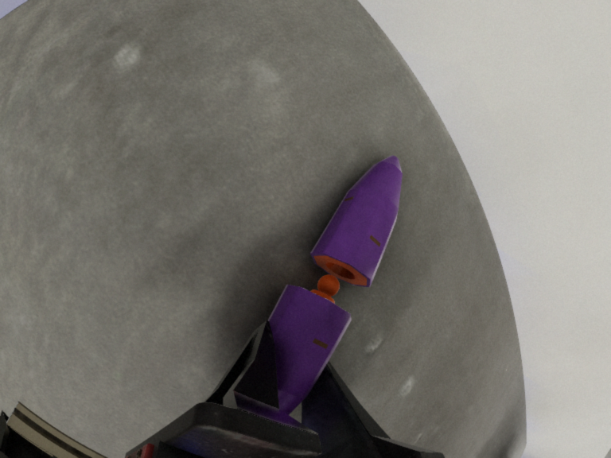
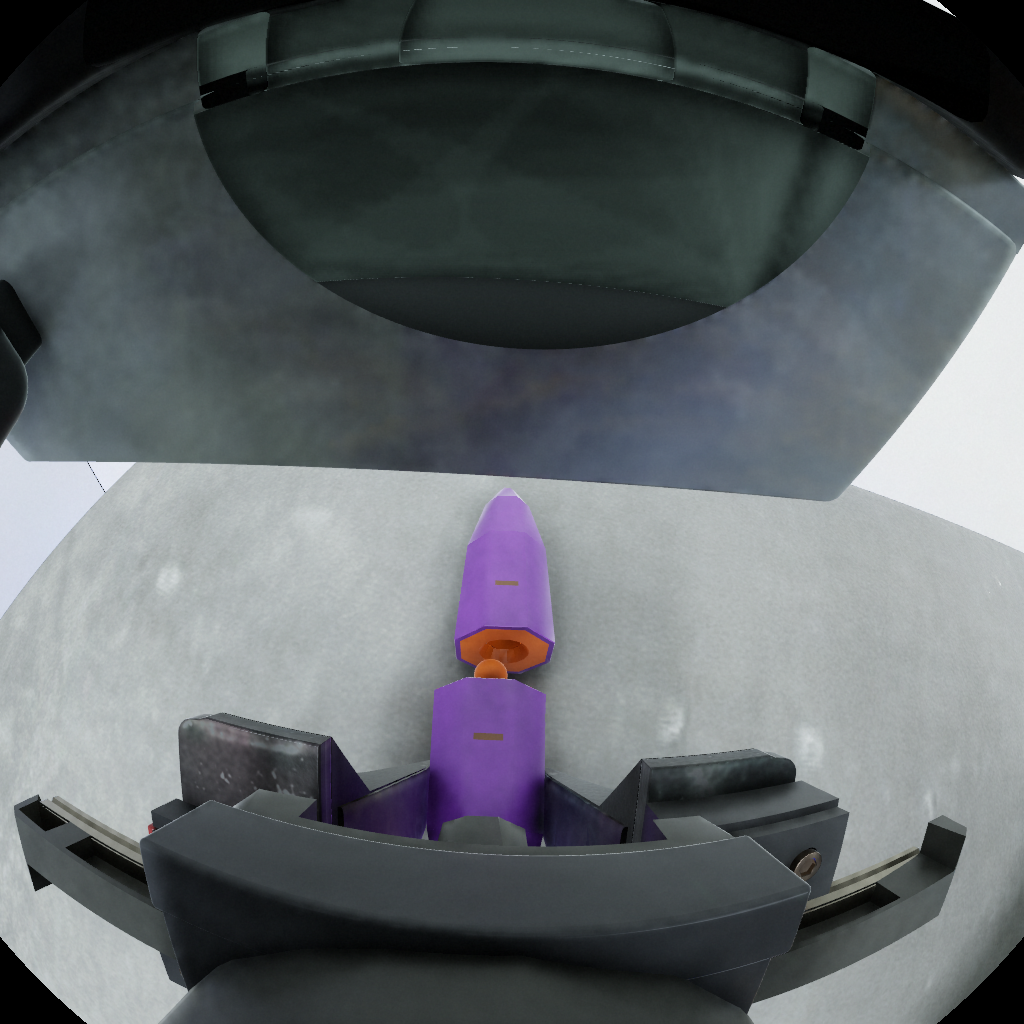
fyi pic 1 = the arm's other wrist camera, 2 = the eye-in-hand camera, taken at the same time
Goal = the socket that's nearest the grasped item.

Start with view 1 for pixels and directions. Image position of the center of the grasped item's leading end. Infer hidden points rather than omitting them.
(333, 276)
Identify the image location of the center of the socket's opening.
(340, 270)
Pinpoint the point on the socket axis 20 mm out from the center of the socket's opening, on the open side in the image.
(322, 304)
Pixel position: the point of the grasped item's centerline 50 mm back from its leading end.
(285, 365)
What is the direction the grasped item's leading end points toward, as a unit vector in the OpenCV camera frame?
[0.47, -0.81, 0.36]
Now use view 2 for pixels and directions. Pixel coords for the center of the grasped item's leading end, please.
(491, 661)
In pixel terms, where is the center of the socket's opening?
(503, 651)
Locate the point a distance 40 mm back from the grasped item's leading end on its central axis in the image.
(487, 775)
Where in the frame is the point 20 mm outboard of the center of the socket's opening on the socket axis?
(502, 704)
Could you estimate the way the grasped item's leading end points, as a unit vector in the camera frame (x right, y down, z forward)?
[0.01, -0.68, 0.74]
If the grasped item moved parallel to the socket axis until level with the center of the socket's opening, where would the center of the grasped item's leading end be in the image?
(491, 647)
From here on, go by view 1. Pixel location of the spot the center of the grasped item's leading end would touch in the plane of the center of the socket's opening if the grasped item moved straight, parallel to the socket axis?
(338, 266)
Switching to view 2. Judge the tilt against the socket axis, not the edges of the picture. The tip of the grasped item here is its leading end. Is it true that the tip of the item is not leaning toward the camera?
Yes
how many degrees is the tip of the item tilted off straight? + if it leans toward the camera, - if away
-1.7°
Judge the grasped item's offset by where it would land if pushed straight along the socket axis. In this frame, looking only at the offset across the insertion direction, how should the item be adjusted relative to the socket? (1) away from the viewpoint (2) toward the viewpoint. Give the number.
1
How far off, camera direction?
3.1 mm too close to the camera.
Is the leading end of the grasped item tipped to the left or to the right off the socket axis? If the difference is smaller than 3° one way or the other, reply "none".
none
